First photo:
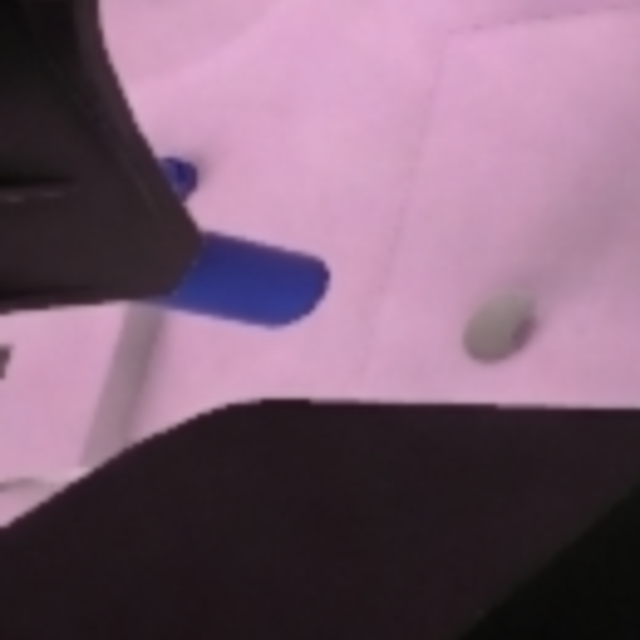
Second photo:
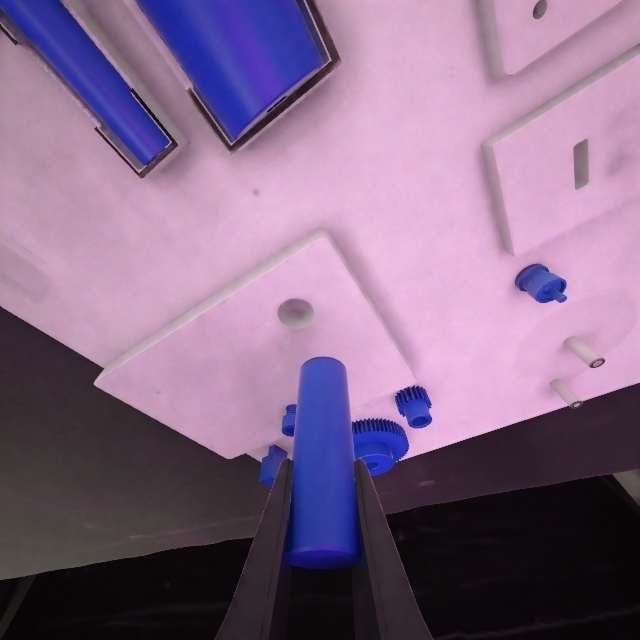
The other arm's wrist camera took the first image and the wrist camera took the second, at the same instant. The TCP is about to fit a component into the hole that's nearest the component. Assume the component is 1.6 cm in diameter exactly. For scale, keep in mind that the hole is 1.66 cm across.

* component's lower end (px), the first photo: [289, 290]
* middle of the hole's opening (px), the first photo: [500, 325]
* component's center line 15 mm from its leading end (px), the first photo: [222, 276]
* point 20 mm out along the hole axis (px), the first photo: [425, 310]
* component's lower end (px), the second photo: [323, 371]
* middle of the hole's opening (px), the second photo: [296, 314]
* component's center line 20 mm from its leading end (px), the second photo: [323, 425]
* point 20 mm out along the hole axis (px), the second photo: [294, 342]
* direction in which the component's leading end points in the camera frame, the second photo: [0.01, -0.61, 0.79]
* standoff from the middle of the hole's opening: 40.3 mm
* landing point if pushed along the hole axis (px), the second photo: [318, 306]
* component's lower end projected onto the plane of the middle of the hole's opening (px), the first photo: [454, 324]
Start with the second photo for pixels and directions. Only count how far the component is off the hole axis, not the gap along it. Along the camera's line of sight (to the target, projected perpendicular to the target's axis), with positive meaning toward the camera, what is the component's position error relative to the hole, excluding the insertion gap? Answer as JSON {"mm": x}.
{"mm": 4.3}
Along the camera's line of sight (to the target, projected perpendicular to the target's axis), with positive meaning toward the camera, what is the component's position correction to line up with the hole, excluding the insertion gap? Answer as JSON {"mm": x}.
{"mm": -4.3}
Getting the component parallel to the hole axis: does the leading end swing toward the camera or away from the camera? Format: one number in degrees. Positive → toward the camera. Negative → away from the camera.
-1
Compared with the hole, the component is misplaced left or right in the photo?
Right
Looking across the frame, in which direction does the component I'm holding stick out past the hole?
To the right.
